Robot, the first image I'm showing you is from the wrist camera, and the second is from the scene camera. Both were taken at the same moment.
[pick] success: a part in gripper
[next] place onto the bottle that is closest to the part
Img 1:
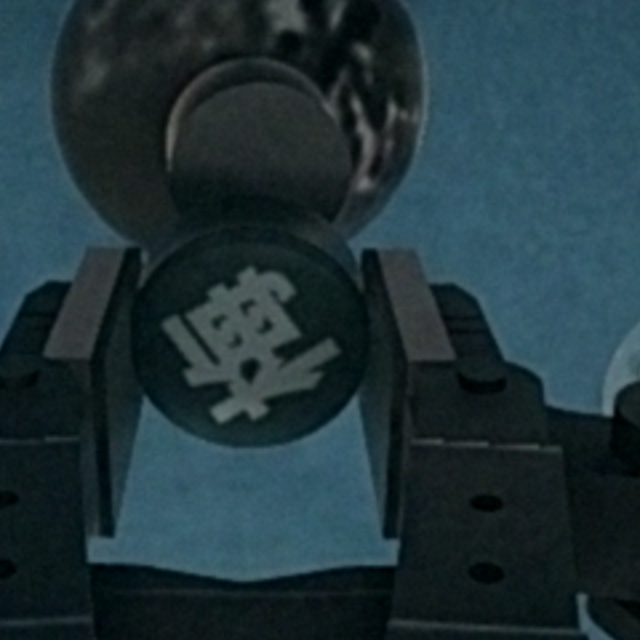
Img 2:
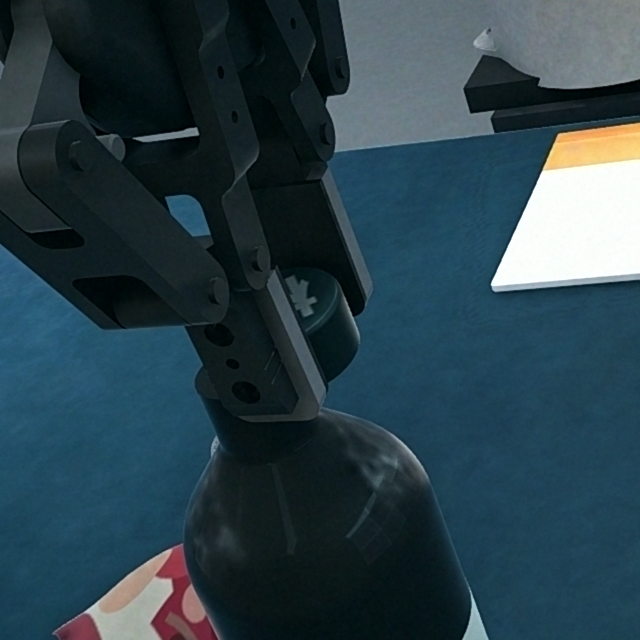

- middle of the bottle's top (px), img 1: (259, 172)
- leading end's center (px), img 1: (251, 300)
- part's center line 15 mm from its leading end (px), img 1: (249, 348)
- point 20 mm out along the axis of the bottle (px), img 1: (273, 220)
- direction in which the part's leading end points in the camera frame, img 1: [0.00, -0.25, 0.97]
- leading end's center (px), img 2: (298, 356)
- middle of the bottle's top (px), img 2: (242, 368)
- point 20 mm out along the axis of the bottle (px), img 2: (213, 298)
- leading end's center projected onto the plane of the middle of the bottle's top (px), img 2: (302, 367)
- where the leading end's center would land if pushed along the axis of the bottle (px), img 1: (249, 291)

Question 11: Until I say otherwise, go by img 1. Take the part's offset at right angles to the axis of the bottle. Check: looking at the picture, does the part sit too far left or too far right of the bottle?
Too far left

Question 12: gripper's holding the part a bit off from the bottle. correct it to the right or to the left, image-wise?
to the right

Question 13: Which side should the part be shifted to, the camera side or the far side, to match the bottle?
The camera side, 15.8 mm.

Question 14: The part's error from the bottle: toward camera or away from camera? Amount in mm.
Away from camera, 15.8 mm.

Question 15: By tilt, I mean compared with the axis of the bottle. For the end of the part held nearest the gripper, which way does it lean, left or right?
left

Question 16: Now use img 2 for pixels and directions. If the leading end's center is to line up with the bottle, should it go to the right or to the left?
left

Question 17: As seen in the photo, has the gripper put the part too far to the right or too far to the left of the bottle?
It has put it too far to the right.
